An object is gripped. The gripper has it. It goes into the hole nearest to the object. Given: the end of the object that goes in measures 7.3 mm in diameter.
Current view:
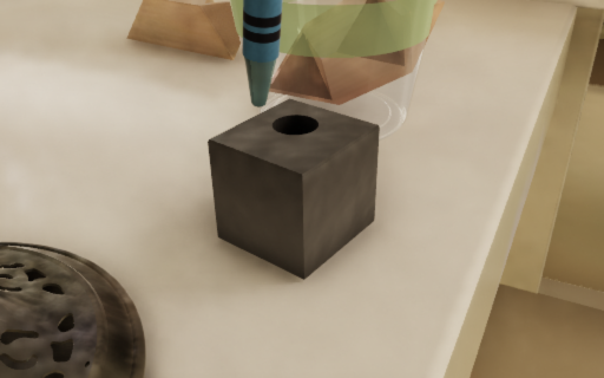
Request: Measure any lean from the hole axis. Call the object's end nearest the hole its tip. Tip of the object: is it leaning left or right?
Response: Left.
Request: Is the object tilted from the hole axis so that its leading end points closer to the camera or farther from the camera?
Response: Farther
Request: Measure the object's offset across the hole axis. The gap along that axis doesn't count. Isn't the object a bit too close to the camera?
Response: Yes
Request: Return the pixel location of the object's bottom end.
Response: (258,104)
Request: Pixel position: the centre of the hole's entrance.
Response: (295,124)
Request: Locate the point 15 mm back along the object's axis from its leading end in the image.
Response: (261,43)
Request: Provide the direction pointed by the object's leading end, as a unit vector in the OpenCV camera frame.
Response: [-0.08, 0.76, 0.65]
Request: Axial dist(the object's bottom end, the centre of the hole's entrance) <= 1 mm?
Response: No
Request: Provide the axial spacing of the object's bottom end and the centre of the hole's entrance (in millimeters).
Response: 7.5
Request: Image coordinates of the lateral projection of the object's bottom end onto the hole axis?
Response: (294,95)
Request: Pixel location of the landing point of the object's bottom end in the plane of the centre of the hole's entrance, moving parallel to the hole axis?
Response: (260,134)
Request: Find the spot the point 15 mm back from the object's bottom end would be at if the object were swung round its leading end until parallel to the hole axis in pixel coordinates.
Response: (254,38)
